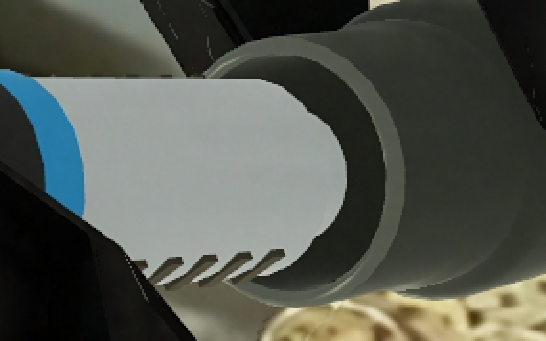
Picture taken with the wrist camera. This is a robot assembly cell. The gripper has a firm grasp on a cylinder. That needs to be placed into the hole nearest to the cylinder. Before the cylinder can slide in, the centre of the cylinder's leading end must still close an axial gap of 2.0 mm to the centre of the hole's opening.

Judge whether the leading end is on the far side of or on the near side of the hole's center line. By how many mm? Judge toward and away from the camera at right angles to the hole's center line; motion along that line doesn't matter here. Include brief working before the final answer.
Leading end at (294, 175), hole at (277, 173)
Gap along the axis ≈ 2.0 mm
Pushed straight in, it lands at (307, 172)
Its miss has a component of 29.3 px to the near side
Scale that way ≈ 11.13 px/mm
Offset = 29.3 / 11.13 = 2.6 mm
=> Near side, 2.6 mm

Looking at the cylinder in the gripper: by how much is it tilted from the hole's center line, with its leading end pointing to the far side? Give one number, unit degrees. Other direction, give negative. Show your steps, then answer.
Leading end at (294, 175)
20 mm back along its center line: (111, 182)
If it were straight, that would be at (140, 201)
The difference has a component of 27.5 px to the far side
At about 11.69 px/mm, that's 27.5 / 11.69 = 2.4 mm
Its back end leans asin(2.4 / 20) = 7° that way, so its leading end points to the near side
=> -7

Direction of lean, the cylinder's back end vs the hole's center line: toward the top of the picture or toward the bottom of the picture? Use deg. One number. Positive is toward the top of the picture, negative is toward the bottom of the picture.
5
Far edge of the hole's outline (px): (180, 190)
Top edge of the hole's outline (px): (256, 55)
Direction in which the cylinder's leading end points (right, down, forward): [0.72, 0.03, 0.69]
